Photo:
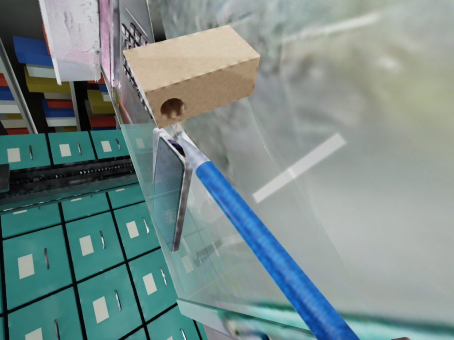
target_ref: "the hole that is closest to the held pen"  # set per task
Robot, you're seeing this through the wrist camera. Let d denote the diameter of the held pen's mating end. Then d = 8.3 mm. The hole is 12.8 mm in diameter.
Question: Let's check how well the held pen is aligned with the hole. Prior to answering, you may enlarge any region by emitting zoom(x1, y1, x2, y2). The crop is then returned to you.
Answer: zoom(110, 70, 240, 200)
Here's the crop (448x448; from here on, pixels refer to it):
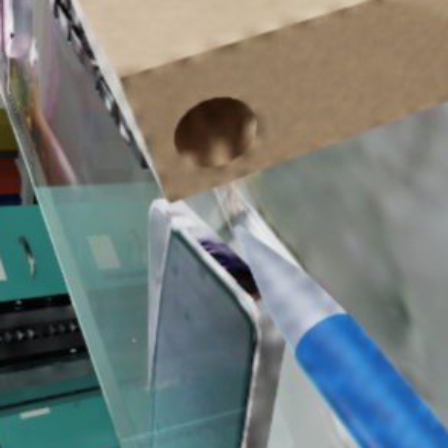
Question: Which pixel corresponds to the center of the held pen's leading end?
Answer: (237, 228)
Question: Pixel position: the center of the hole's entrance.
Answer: (216, 133)
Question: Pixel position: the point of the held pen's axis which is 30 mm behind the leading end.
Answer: (364, 389)
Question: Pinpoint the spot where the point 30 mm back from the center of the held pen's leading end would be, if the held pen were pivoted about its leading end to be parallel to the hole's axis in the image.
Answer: (342, 415)
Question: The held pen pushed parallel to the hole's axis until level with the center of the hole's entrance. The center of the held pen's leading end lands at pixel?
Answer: (178, 122)
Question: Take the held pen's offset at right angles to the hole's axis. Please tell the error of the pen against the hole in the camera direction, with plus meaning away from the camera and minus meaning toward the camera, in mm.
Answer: -5.0 mm
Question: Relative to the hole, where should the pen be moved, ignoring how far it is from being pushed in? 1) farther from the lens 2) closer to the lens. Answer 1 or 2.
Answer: 1
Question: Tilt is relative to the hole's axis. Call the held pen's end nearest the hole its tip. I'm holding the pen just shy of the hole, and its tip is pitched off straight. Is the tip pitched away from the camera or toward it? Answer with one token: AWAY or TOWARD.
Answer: AWAY
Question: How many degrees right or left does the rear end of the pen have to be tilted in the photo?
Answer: 7° left.
